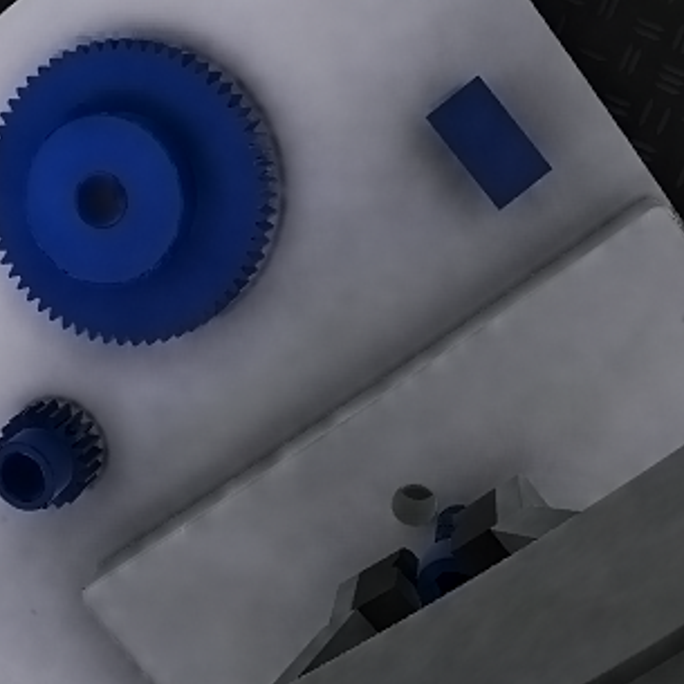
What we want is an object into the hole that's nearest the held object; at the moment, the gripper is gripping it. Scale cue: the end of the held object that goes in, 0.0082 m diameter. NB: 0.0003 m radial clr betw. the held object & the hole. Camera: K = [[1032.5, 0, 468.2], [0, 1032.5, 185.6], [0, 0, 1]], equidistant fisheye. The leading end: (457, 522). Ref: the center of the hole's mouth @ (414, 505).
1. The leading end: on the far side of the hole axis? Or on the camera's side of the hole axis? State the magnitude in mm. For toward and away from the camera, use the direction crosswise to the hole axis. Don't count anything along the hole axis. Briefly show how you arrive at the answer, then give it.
Leading end at (457, 522), hole at (414, 505)
Gap along the axis ≈ 2.5 mm
Pushed straight in, it lands at (458, 517)
Its miss has a component of 7.3 px away from the camera
Scale that way ≈ 4.49 px/mm
Offset = 7.3 / 4.49 = 1.6 mm
Answer: far side, 1.6 mm

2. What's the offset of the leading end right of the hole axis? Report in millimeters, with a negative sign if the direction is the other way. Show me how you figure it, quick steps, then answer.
Leading end at (457, 522), hole at (414, 505)
Gap along the axis ≈ 2.5 mm
Pushed straight in, it lands at (458, 517)
Its miss has a component of 44.9 px right
Scale that way ≈ 4.98 px/mm
Offset = 44.9 / 4.98 = 9.0 mm
Answer: +9.0
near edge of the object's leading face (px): (459, 503)
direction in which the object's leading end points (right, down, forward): [0.02, -0.11, 0.99]
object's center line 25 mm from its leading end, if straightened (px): (454, 578)
